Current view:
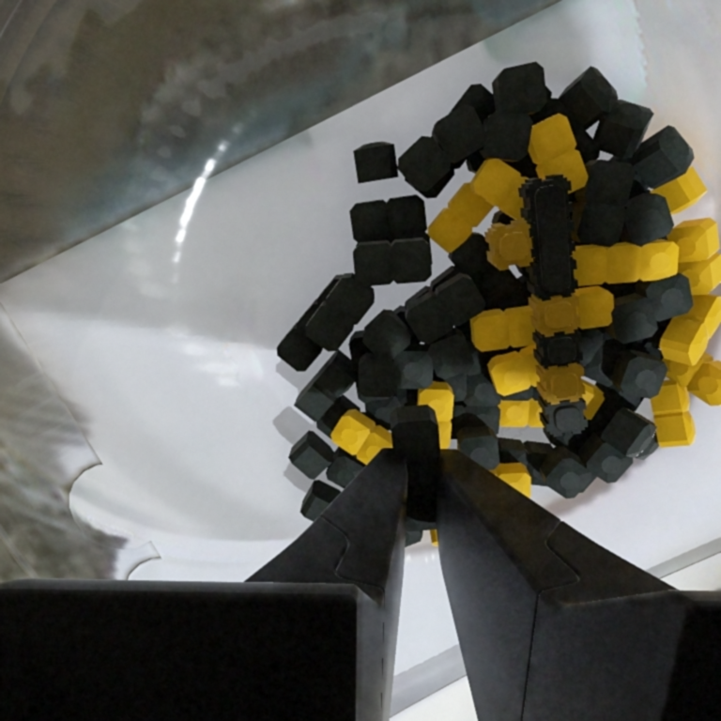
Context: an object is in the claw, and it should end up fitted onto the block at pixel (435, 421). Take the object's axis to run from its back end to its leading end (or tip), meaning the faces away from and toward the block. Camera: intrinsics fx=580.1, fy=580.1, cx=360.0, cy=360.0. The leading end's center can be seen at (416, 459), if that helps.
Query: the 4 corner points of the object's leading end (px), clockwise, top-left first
(389, 407), (434, 403), (441, 508), (399, 511)

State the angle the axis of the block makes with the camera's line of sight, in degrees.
23 deg

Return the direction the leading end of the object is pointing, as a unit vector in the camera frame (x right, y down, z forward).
[0.02, -0.35, 0.94]

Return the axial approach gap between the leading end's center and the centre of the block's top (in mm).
16.9 mm

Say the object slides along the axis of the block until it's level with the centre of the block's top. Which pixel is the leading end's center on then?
(412, 424)

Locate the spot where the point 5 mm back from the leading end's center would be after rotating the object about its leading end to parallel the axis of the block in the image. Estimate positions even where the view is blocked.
(417, 472)

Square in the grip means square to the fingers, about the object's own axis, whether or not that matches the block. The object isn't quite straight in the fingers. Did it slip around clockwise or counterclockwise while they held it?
It slipped around counterclockwise, 7 degrees.

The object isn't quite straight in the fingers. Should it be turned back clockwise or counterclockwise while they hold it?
It should be turned back clockwise, 7 degrees.

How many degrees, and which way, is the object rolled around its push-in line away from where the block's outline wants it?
8° counterclockwise.

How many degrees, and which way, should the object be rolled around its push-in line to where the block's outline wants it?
8° clockwise.

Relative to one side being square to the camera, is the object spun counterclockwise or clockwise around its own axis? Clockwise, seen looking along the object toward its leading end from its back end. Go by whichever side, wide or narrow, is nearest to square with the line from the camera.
clockwise

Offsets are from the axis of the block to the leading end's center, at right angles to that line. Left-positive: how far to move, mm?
-5.0 mm

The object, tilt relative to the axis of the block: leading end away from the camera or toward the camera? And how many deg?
toward, 4 deg
